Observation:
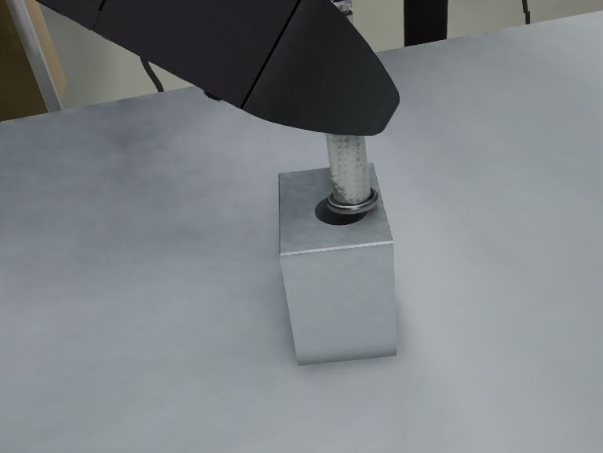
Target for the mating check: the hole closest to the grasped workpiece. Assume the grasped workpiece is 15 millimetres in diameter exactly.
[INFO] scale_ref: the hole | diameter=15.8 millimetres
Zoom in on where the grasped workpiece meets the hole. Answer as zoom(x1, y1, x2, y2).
zoom(290, 140, 410, 260)
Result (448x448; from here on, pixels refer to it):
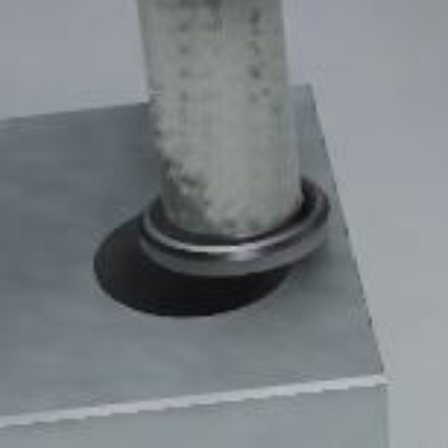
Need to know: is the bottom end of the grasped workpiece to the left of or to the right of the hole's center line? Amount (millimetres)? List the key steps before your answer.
Bottom at (235, 231), hole at (193, 257)
Gap along the axis ≈ 1.8 mm
Pushed straight in, it lands at (236, 250)
Its miss has a component of 43.7 px right
Scale that way ≈ 12.74 px/mm
Offset = 43.7 / 12.74 = 3.4 mm
Answer: Right, 3.4 mm
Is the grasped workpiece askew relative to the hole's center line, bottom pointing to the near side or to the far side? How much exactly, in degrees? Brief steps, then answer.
If it were straight, the grasped workpiece would be seen about 56° from end-on
It's seen about 62° from end-on
Its tail end leans 62 - 56 = 6° to the far side, so its bottom points to the near side
Answer: Near side, 6°
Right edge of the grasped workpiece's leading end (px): (331, 220)
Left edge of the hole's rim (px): (93, 266)
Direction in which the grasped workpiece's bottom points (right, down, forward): [0.14, 0.86, 0.50]
